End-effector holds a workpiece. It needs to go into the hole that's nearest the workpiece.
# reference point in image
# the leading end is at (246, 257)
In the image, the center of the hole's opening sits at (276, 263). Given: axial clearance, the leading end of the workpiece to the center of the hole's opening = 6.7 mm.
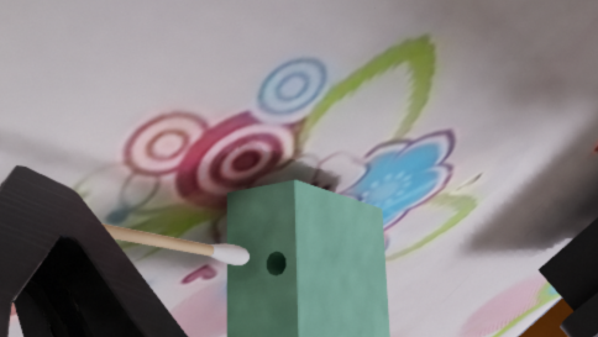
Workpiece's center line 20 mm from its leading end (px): (182, 245)
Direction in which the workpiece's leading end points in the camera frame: [0.66, 0.22, 0.72]
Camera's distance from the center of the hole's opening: 15.4 cm
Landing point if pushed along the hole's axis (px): (266, 260)
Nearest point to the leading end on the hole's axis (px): (257, 260)
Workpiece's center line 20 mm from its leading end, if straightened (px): (181, 245)
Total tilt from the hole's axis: 1 degree
